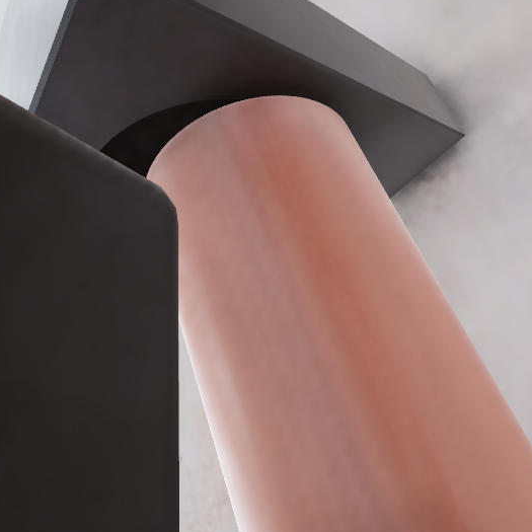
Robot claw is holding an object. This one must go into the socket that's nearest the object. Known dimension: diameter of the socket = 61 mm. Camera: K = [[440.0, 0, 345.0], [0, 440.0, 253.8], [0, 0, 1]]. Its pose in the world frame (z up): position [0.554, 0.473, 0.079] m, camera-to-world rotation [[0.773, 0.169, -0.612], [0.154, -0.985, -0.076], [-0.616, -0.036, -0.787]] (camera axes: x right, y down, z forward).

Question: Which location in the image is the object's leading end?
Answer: (256, 179)
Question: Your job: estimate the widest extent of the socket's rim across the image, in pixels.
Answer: 228 px
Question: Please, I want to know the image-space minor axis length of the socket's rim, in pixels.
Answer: 134 px
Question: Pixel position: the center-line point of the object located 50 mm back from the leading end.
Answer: (327, 344)
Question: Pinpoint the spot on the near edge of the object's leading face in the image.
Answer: (232, 100)
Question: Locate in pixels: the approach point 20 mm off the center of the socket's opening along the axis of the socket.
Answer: (229, 241)
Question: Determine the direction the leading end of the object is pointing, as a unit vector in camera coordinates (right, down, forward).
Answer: [-0.40, -0.82, 0.41]
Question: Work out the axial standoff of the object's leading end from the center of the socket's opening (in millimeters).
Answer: 7.2 mm
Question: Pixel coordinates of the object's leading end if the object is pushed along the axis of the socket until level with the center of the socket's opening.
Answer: (248, 159)
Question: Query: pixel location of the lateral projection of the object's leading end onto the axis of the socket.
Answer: (215, 202)
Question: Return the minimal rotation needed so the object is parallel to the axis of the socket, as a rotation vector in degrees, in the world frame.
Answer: [2, 2, -3]
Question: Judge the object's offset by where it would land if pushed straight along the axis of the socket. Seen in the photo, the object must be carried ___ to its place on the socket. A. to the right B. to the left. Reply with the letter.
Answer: B
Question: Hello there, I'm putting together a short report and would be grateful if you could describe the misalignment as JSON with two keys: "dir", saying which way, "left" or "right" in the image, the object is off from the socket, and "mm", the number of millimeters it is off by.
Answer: {"dir": "right", "mm": 12.5}
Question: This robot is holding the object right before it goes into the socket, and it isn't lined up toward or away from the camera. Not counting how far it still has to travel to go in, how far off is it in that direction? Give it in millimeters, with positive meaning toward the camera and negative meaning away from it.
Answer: +4.1 mm
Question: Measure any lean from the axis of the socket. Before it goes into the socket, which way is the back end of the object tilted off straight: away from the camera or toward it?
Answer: The back end is tilted 4° toward the camera.
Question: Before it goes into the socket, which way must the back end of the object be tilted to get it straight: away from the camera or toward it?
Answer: The back end must be tilted 4° away from the camera.
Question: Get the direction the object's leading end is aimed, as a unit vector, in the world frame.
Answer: [-0.70, 0.71, -0.04]
